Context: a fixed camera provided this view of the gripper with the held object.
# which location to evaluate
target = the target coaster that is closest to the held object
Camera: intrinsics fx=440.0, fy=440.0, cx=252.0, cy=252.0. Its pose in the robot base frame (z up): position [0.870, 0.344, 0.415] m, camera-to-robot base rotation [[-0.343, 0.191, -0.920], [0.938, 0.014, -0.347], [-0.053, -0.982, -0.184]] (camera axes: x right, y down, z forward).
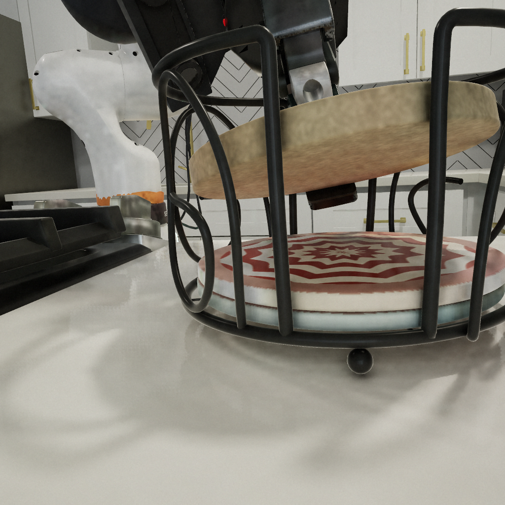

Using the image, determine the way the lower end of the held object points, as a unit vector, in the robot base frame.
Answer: [0.13, 0.18, -0.98]
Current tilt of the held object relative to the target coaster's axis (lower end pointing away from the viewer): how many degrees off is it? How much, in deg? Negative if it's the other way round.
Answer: -9
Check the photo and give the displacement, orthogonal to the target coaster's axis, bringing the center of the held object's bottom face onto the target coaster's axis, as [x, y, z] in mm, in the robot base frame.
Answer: [-0.5, 1.0, 0.0]
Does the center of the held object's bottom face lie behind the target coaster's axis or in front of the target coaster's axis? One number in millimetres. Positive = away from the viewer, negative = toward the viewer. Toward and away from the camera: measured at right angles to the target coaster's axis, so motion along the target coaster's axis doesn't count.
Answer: -0.3
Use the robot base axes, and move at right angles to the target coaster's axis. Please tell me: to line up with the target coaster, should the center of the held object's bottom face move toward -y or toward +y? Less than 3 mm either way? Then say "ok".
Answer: ok
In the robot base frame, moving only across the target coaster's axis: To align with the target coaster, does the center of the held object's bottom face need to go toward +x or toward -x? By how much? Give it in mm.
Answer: -x, 0.5 mm
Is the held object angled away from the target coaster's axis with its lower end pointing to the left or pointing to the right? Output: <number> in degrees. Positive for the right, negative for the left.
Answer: 9
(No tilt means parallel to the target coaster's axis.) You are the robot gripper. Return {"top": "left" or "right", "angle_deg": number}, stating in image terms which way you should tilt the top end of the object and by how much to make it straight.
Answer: {"top": "right", "angle_deg": 9}
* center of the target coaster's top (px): (342, 252)
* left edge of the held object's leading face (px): (200, 197)
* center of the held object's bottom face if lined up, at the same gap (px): (341, 169)
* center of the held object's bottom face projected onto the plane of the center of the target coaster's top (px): (339, 252)
